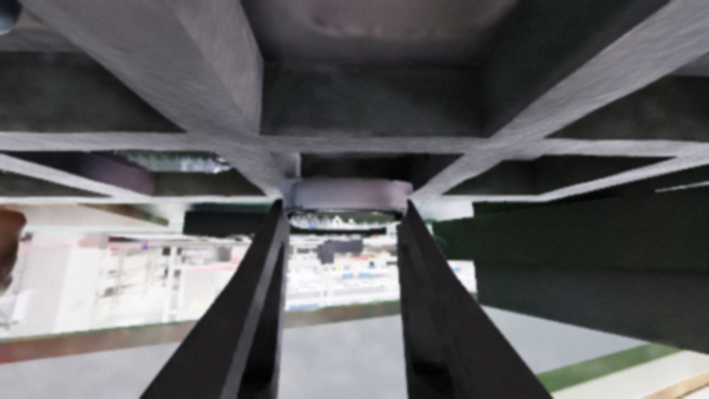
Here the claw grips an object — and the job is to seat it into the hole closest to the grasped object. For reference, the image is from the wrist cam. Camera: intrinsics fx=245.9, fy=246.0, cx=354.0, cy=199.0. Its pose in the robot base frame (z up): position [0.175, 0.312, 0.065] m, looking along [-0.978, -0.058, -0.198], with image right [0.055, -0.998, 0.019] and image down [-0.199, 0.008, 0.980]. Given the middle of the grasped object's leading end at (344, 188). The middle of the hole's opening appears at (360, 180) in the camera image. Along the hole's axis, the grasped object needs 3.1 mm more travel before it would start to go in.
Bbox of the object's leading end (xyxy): [291, 171, 402, 199]
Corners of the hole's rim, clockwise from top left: (266, 151), (467, 152), (411, 195), (300, 196)
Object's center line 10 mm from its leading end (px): (344, 212)
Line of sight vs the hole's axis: 74°
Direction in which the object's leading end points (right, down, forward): [-0.02, -0.96, 0.27]
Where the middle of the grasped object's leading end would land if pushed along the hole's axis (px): (343, 180)
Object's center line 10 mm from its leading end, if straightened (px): (344, 212)
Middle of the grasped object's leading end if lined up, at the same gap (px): (361, 187)
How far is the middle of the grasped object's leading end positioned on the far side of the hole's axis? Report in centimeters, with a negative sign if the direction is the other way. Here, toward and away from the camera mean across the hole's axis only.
+0.03
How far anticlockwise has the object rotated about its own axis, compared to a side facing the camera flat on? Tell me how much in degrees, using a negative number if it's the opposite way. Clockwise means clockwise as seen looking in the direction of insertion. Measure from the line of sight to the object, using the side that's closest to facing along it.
-6
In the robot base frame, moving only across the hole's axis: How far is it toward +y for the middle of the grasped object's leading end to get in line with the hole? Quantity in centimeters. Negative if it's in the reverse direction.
-0.69
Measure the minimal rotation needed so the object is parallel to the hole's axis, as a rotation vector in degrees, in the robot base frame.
[0, -4, 0]
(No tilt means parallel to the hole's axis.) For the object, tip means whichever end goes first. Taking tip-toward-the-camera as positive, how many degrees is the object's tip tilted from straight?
-4 degrees
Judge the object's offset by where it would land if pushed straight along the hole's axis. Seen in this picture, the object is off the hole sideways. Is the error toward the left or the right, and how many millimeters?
Toward the left, 7.0 mm
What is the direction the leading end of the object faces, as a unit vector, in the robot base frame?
[-0.08, 0.00, -1.00]
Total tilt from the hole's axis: 4°
